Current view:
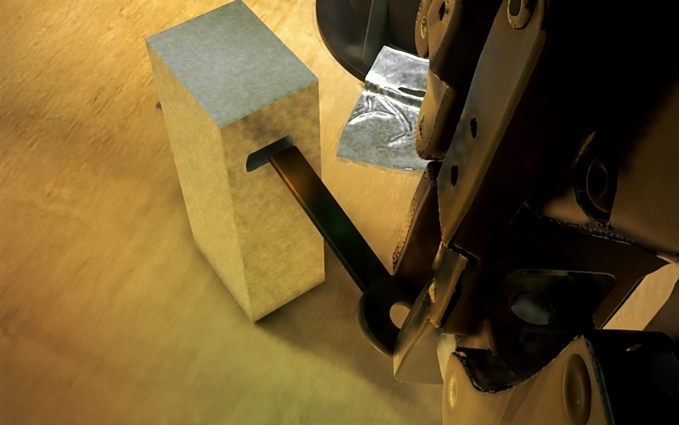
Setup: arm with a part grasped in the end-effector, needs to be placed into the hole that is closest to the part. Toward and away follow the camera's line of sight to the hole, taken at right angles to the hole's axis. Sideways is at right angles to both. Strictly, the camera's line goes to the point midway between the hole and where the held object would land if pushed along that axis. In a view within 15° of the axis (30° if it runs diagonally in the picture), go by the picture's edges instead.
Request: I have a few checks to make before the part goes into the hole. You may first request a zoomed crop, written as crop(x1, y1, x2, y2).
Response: crop(190, 60, 380, 250)
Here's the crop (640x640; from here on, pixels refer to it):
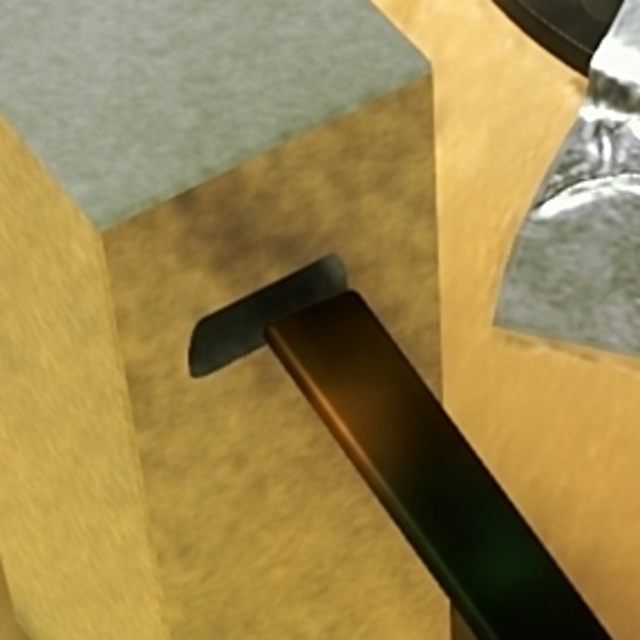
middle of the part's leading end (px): (306,305)
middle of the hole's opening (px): (268,315)
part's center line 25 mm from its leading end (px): (529,607)
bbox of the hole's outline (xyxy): [188, 253, 347, 377]
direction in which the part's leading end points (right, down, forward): [-0.58, -0.78, 0.22]
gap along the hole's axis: 2 mm
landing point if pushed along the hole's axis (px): (289,286)
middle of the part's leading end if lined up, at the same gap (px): (284,333)

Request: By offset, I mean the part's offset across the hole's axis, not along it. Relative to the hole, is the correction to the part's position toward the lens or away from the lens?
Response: Away from the lens

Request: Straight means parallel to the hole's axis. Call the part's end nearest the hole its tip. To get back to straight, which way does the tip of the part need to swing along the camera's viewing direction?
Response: Away from the camera

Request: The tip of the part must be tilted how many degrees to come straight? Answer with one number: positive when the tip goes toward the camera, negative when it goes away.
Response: -17°

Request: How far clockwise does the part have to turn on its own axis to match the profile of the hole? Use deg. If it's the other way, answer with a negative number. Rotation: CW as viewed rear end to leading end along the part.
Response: -13

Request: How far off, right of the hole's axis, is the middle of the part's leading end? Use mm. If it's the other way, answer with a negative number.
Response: 2
